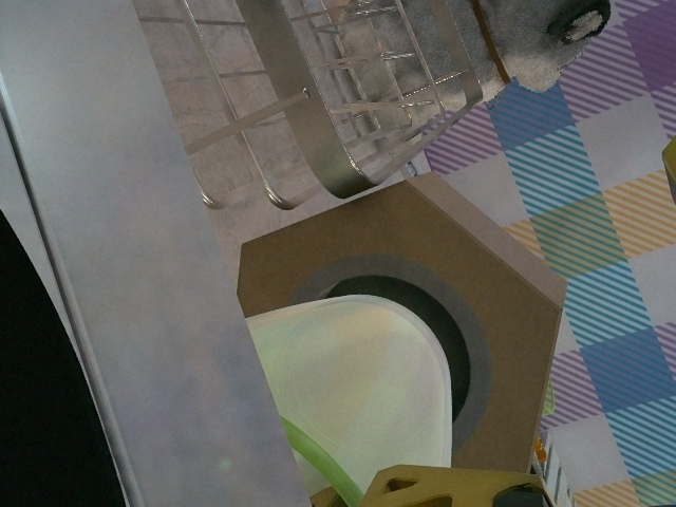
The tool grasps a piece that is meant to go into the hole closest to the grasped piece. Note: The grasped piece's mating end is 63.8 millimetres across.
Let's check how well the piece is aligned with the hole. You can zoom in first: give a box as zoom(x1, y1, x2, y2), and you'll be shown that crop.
zoom(200, 167, 540, 507)
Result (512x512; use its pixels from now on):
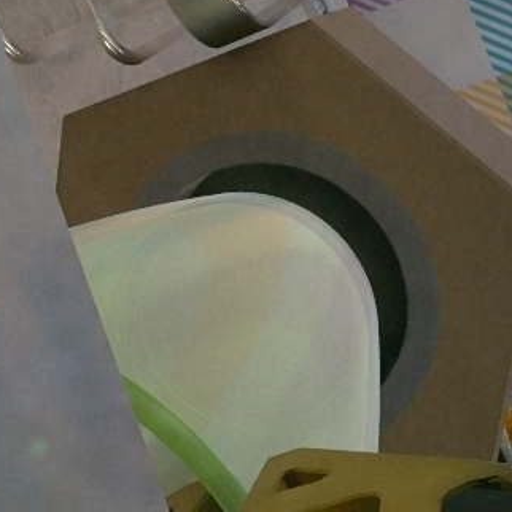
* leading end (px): (248, 319)
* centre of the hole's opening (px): (268, 298)
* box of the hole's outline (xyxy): [140, 162, 407, 430]
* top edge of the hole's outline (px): (269, 162)
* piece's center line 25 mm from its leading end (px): (219, 354)
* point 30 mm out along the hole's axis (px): (229, 342)
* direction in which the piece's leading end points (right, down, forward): [0.27, -0.12, 0.96]
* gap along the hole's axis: 16.5 mm
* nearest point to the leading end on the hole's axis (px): (248, 321)
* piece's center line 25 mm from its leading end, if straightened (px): (212, 359)
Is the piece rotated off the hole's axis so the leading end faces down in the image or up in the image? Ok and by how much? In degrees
3 degrees down
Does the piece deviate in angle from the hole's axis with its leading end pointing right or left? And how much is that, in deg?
3 degrees left
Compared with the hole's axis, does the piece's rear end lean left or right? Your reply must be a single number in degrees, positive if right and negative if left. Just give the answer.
3
